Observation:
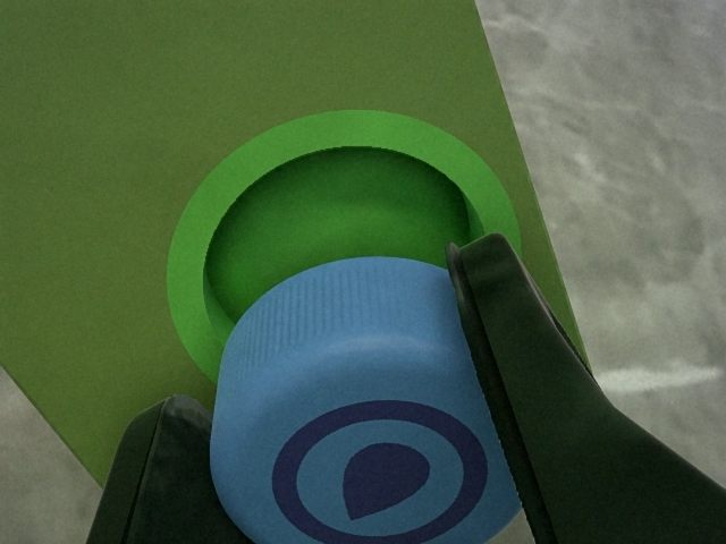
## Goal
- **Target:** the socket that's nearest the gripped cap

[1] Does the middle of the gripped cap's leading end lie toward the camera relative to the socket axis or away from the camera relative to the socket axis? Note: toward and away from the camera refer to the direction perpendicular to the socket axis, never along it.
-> away
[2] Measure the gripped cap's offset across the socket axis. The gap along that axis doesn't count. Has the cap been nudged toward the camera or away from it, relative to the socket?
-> Away from it
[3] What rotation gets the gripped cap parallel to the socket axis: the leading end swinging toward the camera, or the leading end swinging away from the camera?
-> away
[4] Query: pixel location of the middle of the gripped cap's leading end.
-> [371, 384]
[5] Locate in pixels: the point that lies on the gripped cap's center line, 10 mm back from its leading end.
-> [377, 450]
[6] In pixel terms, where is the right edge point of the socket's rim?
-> [487, 244]
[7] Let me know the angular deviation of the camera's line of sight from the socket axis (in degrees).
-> 30
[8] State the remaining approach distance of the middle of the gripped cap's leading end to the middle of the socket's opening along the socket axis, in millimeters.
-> 11.4 mm
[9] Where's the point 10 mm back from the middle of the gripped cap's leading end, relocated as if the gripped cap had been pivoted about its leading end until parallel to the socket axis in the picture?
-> [387, 443]
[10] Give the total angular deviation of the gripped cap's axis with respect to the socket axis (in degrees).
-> 7
